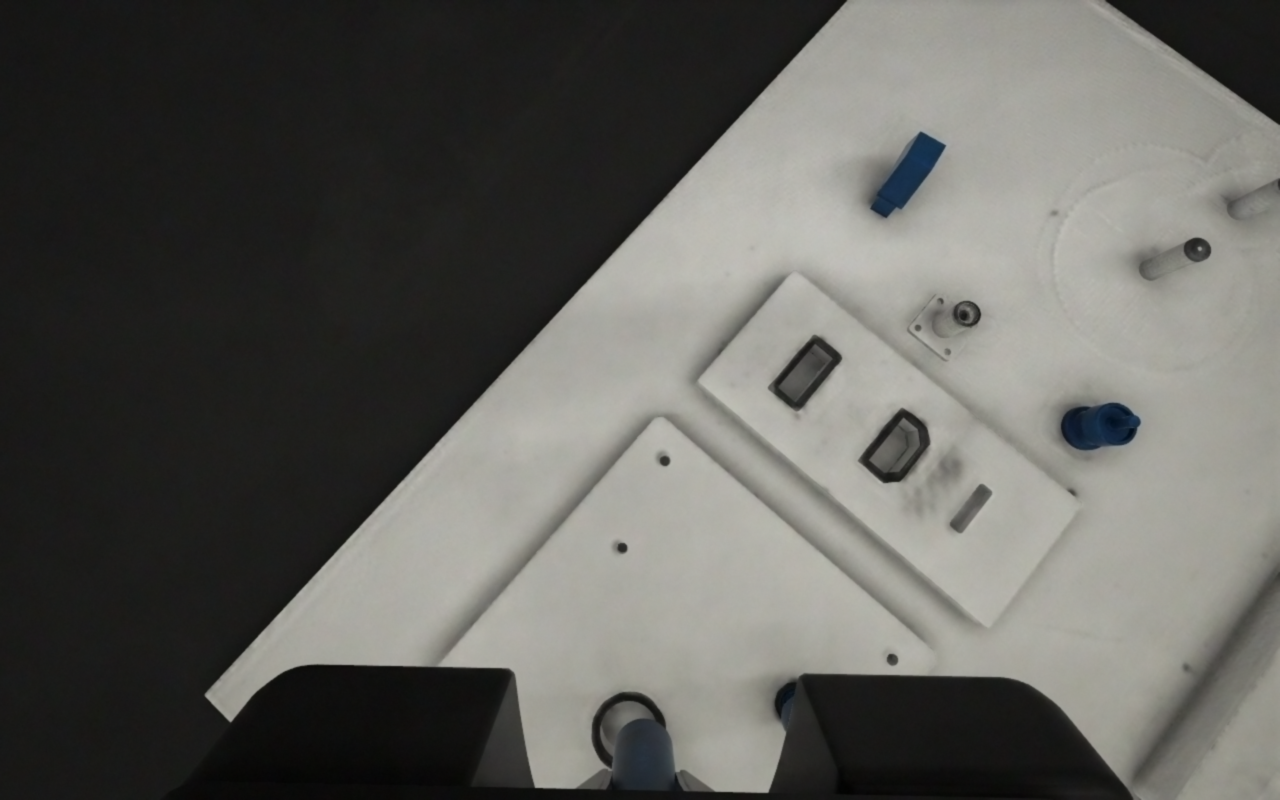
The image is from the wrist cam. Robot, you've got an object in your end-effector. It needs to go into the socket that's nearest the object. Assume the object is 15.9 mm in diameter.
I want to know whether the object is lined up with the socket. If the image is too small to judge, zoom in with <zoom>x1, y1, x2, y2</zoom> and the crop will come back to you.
<zoom>560, 650, 710, 800</zoom>
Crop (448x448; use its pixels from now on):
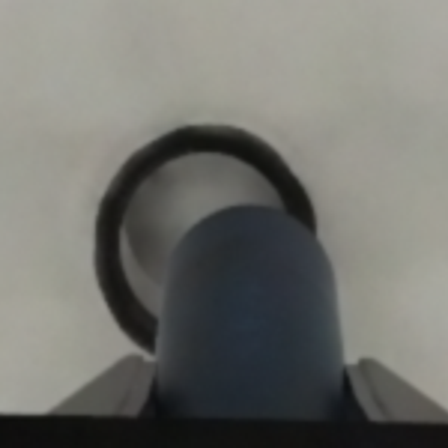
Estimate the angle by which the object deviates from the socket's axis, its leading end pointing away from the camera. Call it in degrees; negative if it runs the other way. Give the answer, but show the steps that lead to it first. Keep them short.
If it were straight, the object would be seen about 21° from end-on
It's seen about 22° from end-on
Its rear end leans 22 - 21 = 1° farther from the camera, so its leading end points closer to the camera
So: -1
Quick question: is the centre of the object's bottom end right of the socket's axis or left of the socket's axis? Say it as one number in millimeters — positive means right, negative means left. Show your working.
Leading end at (249, 295), socket at (206, 244)
Gap along the axis ≈ 13.9 mm
Pushed straight in, it lands at (248, 236)
Its miss has a component of 42.1 px right
Scale that way ≈ 10.17 px/mm
Offset = 42.1 / 10.17 = 4.1 mm
So: 4.1
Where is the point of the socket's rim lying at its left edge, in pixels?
(118, 243)
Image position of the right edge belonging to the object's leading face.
(337, 296)
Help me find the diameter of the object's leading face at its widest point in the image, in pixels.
187
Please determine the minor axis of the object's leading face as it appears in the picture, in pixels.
174
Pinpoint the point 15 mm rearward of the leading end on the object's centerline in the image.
(249, 375)
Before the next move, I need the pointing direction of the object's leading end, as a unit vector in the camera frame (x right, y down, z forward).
[0.00, 0.13, 0.99]
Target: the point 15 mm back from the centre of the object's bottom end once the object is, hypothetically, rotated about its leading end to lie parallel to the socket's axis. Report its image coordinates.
(251, 371)
